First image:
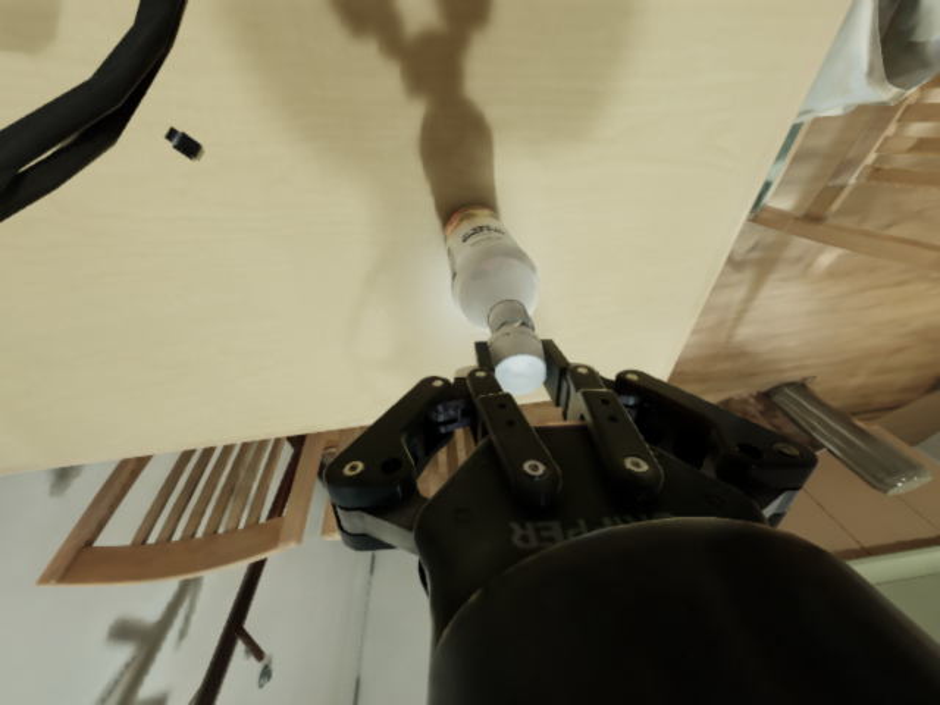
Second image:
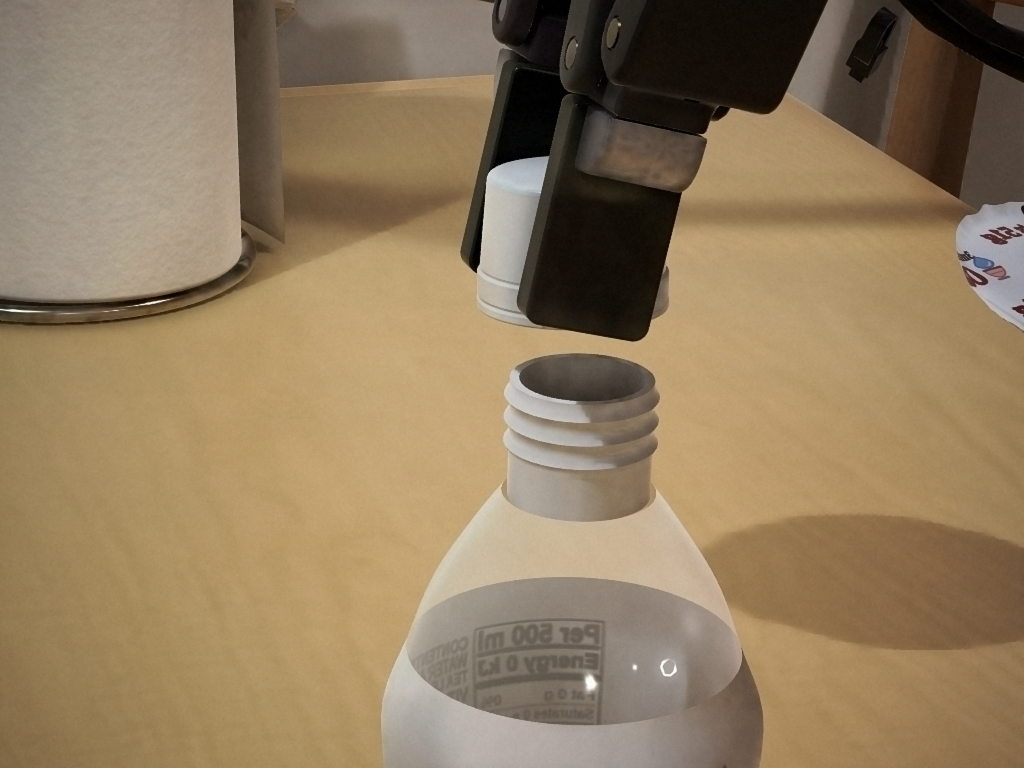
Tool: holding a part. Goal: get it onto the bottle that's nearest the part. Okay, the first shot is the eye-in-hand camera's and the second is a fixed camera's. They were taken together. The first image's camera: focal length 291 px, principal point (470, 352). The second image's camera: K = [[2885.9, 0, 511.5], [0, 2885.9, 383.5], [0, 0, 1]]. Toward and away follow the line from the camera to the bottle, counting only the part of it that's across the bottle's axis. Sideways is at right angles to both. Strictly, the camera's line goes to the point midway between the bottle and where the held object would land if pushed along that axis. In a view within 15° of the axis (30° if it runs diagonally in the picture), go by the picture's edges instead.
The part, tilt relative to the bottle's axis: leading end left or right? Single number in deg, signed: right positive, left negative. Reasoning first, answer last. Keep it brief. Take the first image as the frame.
Leading end at (512, 348)
20 mm back along its center line: (518, 372)
If it were straight, that would be at (521, 371)
The difference has a component of 2.7 px left
At about 1.92 px/mm, that's 2.7 / 1.92 = 1.4 mm
Its rear end leans asin(1.4 / 20) = 4° that way, so its leading end points right
So: 4
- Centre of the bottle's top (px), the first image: (514, 335)
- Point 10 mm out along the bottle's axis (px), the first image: (518, 345)
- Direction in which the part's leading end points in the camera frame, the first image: [-0.04, -0.62, 0.78]
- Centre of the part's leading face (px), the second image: (572, 305)
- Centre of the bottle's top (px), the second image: (582, 378)
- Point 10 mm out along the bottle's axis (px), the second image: (584, 323)
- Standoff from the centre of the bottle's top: 11.8 mm
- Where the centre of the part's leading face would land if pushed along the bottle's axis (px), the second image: (570, 370)
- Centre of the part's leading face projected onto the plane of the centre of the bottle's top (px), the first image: (508, 337)
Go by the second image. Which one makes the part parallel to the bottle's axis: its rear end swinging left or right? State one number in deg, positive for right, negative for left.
1
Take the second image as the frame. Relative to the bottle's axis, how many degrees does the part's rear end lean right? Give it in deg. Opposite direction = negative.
-1
